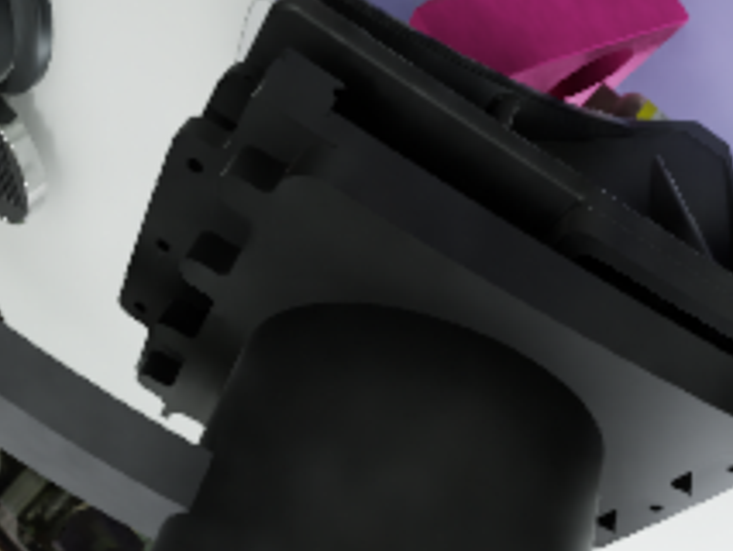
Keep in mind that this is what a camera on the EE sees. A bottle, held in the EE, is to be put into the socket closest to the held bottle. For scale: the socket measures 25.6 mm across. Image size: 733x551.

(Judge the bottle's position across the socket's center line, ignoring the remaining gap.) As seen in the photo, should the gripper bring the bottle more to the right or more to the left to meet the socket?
It should bring it more to the right.

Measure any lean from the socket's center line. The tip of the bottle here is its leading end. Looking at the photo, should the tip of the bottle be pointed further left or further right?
It should be pointed further right.

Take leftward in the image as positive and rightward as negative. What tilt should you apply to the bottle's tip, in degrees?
-20°

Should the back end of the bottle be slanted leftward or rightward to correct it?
It should be slanted leftward.

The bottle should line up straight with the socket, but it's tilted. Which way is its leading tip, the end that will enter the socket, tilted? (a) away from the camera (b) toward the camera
b

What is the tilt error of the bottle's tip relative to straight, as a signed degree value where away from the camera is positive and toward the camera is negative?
-13°
